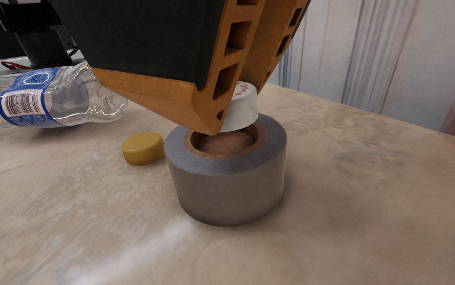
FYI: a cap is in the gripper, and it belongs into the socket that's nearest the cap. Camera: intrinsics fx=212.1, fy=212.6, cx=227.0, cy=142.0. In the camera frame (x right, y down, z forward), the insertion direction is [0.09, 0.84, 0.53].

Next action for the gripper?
Shift the cap 1.4 mm left. Then push it straight in.
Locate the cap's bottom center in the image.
(225, 116)
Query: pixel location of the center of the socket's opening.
(224, 134)
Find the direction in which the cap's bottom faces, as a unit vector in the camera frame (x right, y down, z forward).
[0.11, 0.85, 0.51]
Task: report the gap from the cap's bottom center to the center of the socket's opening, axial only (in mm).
9.7
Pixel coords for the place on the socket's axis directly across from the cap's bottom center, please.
(222, 116)
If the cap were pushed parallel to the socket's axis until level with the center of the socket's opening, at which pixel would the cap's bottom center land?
(227, 134)
